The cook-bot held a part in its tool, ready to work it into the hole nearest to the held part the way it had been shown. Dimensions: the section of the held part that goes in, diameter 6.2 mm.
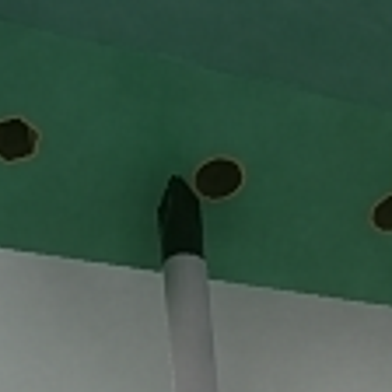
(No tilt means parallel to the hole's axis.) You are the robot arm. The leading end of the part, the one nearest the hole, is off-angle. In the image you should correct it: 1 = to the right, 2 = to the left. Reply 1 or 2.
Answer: 2
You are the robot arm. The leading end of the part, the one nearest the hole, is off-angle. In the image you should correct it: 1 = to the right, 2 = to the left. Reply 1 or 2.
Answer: 2
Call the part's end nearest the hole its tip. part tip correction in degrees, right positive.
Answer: -7
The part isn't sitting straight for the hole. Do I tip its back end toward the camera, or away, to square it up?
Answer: Toward
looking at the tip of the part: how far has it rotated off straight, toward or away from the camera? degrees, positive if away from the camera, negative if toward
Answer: -7°
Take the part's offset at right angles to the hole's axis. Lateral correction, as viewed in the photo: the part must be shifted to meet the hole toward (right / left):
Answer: Right
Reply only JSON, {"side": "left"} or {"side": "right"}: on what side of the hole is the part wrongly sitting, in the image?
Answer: {"side": "left"}
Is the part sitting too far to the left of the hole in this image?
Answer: Yes
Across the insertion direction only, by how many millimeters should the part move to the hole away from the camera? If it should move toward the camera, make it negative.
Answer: +3 mm
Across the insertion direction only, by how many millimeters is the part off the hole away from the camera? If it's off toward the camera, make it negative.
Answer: -3 mm
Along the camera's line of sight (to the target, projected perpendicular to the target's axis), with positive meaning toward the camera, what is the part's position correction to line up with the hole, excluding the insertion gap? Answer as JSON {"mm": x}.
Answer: {"mm": -3}
